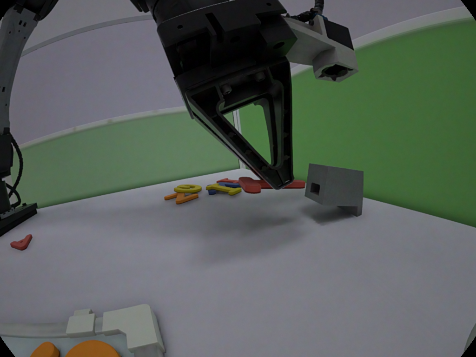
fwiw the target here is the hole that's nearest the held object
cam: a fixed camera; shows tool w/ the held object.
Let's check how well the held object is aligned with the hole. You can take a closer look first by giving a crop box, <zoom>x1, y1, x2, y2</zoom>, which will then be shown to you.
<zoom>240, 140, 340, 240</zoom>
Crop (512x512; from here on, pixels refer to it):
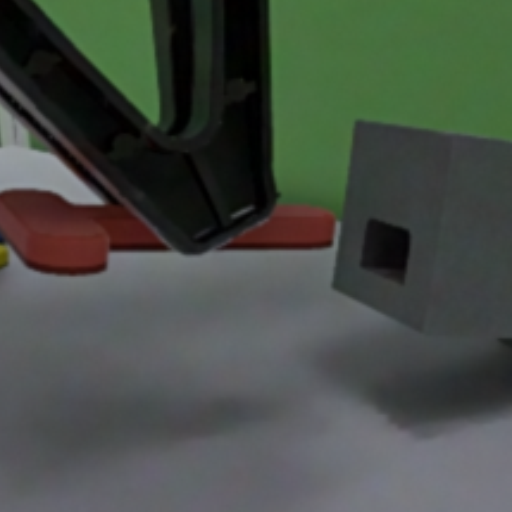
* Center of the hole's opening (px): (385, 249)
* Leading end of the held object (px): (331, 225)
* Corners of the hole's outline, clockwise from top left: (367, 216), (412, 231), (403, 286), (359, 266)
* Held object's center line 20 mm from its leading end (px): (192, 226)
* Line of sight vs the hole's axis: 59°
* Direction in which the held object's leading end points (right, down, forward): [0.99, 0.00, 0.15]
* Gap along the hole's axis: 10.4 mm
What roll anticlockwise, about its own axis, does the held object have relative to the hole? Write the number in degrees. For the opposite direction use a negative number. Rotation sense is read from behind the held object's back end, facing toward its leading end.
-3
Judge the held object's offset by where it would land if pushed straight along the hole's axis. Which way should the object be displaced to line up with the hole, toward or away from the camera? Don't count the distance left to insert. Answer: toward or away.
away
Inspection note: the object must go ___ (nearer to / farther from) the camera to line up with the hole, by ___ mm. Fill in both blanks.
Farther from, 2.6 mm
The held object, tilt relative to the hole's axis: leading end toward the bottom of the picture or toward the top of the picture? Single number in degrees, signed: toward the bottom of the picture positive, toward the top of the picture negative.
-5
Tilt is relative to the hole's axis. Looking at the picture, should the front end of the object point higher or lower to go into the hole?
lower
